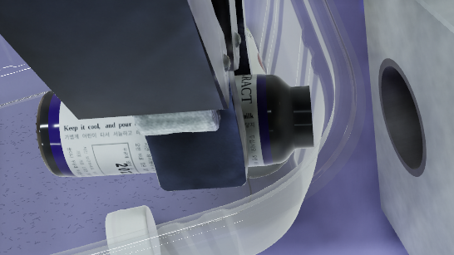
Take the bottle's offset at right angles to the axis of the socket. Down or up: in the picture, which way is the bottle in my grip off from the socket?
up

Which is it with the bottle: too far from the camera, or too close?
Too close to the camera, 9.9 mm.

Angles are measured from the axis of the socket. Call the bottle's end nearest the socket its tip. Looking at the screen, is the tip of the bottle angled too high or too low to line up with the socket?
Too low

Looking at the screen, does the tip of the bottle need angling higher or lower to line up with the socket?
Higher

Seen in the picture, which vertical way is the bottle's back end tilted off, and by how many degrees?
Up, 12°

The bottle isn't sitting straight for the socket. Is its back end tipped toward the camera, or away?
Away

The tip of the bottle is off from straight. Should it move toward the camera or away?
away
